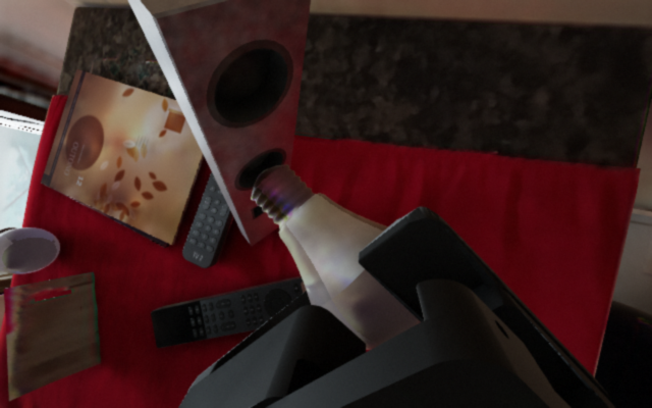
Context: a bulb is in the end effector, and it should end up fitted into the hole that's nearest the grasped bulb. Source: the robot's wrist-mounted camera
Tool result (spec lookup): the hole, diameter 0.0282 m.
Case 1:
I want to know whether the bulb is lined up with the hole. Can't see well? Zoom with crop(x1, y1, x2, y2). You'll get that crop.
crop(180, 120, 400, 340)
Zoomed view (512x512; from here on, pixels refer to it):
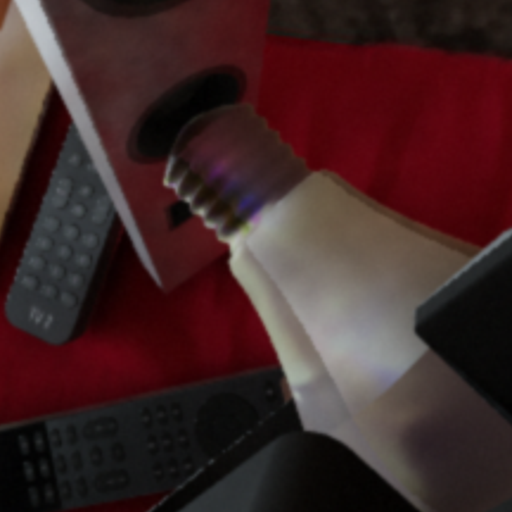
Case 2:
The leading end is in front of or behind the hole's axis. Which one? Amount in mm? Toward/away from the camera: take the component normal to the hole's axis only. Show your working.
Leading end at [192, 126], hole at [189, 116]
Gap along the axis ≈ 4.3 mm
Pushed straight in, it lands at [180, 112]
Its miss has a component of 9.1 px toward the viewer
Scale that way ≈ 1.92 px/mm
Offset = 9.1 / 1.92 = 4.7 mm
=> 4.7 mm in front
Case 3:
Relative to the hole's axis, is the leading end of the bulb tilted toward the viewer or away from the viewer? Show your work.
If it were straight, the bulb would be seen about 66° from end-on
It's seen about 73° from end-on
Its tail end leans 73 - 66 = 7° away from the viewer, so its leading end points toward the viewer
=> toward
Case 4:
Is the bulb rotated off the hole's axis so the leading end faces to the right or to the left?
left
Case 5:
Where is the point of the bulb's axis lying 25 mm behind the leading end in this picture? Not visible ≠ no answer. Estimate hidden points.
[268, 206]
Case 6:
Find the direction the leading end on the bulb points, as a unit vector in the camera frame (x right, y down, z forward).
[-0.70, -0.72, 0.03]
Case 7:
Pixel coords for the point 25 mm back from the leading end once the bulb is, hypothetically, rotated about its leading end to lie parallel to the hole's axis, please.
[259, 211]
